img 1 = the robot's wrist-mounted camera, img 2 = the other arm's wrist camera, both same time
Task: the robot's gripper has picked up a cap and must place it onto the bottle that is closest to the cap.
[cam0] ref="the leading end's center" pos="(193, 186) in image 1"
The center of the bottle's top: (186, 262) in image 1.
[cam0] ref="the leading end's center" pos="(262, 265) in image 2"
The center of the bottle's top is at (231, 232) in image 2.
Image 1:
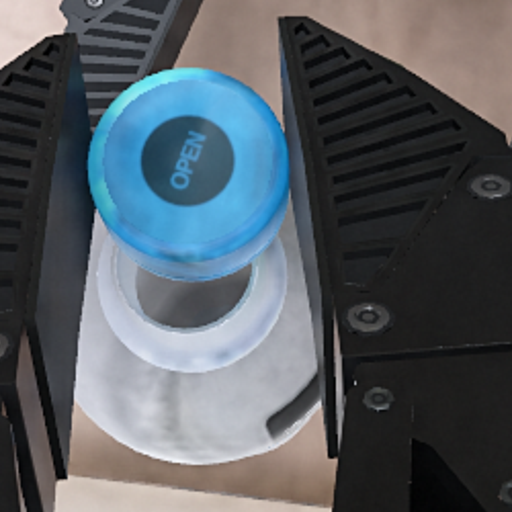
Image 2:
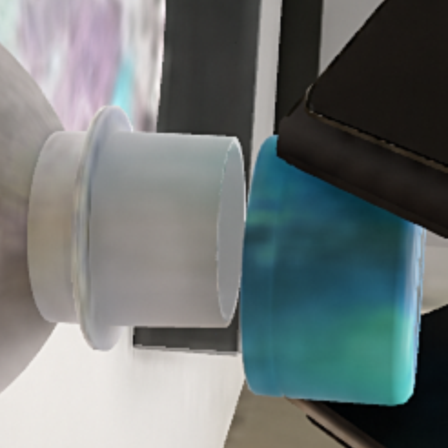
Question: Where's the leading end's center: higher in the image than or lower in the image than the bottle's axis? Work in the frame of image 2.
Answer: Lower
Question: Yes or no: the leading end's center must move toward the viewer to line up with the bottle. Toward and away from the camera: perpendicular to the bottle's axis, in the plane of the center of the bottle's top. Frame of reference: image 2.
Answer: No
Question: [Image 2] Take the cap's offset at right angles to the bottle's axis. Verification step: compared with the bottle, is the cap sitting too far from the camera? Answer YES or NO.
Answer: NO
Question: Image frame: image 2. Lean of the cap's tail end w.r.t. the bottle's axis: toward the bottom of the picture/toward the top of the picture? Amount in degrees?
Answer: 0°
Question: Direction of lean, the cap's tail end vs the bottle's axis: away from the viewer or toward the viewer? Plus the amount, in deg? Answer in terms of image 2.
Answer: Toward, 1°
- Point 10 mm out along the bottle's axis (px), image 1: (182, 252)
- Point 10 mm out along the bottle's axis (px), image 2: (313, 234)
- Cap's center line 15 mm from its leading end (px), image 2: (400, 272)
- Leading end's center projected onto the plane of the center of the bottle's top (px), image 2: (216, 263)
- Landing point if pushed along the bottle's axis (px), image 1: (195, 193)
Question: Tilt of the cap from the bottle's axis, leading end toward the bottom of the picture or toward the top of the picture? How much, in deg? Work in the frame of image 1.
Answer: Down, 1°
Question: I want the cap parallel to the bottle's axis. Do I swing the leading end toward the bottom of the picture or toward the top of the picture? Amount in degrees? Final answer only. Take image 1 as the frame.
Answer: Up, 1°
